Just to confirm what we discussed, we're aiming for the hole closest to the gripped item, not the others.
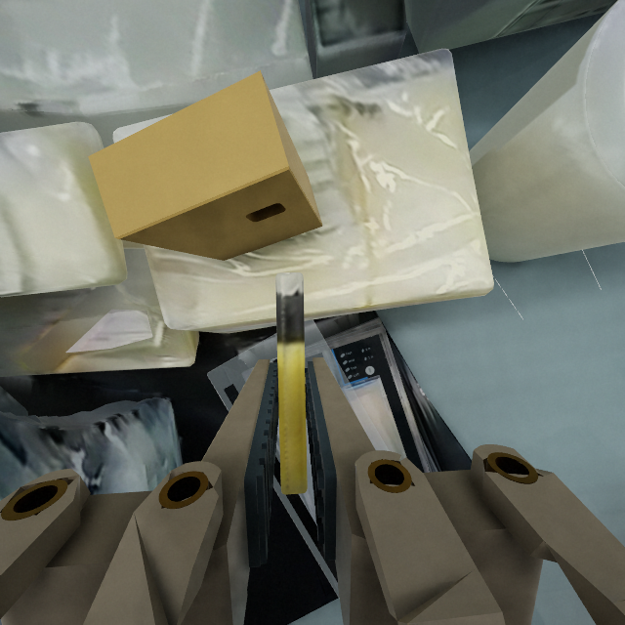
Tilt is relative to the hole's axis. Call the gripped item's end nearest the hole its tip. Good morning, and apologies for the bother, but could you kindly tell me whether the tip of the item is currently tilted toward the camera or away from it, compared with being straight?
Toward
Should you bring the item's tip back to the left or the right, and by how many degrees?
The left, 16°
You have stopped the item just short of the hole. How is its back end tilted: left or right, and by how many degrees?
Left, 16°
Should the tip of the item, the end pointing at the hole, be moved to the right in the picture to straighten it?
No
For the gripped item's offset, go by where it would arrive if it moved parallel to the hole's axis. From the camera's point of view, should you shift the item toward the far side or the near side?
The near side
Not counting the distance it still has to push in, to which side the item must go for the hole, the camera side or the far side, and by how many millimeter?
To the camera side, 2.9 mm.
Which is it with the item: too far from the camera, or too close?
Too far from the camera, 2.9 mm.
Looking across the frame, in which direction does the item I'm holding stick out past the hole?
To the right.
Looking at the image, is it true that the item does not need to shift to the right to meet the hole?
Yes
